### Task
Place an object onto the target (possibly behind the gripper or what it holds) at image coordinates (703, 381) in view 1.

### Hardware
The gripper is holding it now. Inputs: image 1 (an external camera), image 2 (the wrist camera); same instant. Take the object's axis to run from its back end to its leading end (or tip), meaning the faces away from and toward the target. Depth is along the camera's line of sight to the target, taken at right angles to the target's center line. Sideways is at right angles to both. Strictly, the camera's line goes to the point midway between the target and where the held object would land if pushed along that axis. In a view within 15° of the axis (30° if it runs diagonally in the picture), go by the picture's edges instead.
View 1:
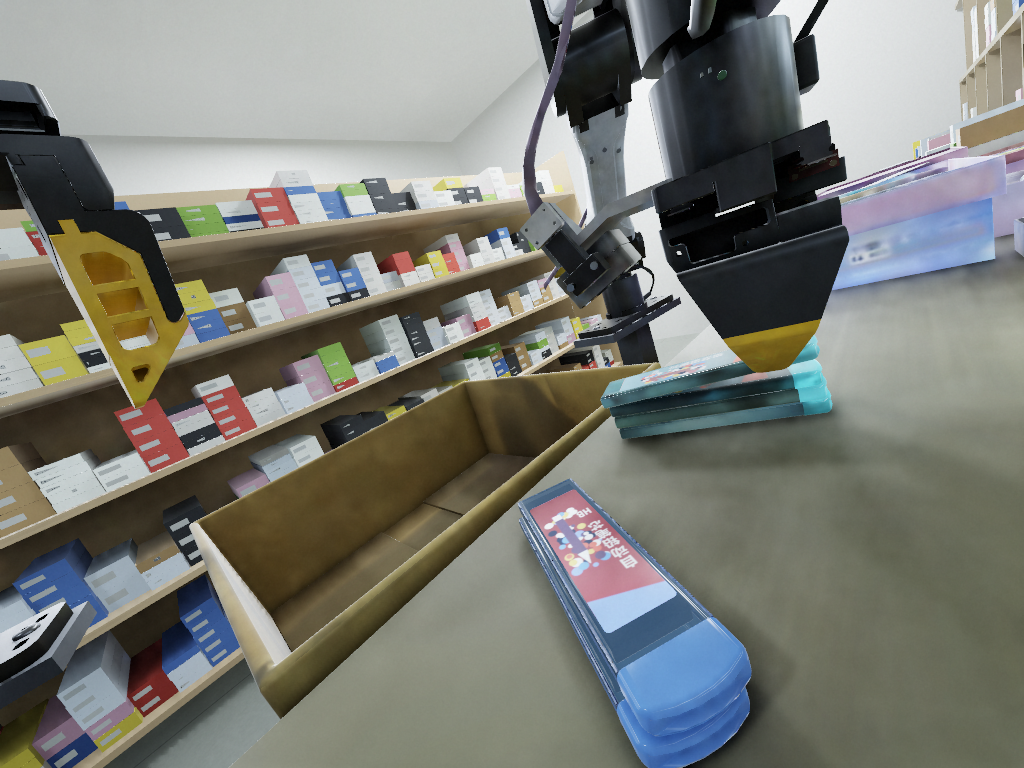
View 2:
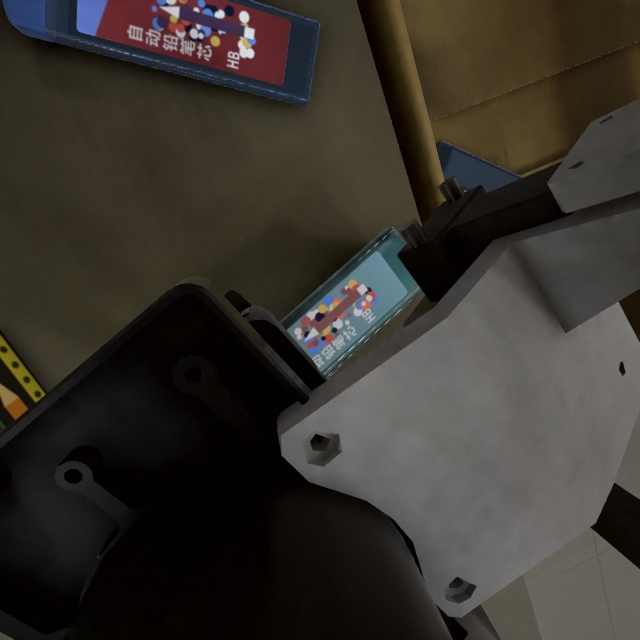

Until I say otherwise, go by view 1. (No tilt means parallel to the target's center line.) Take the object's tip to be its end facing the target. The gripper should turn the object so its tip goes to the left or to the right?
So the tip goes to the left.

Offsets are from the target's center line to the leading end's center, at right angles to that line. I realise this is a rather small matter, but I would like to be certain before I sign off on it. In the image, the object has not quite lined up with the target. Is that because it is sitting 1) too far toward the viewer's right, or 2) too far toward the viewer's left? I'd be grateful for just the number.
2

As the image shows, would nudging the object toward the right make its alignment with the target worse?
No

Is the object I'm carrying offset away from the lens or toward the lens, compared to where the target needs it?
It's offset toward the lens.

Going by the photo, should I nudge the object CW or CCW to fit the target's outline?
Nudge it 2° CCW.

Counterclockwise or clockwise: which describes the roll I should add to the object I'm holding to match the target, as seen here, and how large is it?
Counterclockwise, 2°.
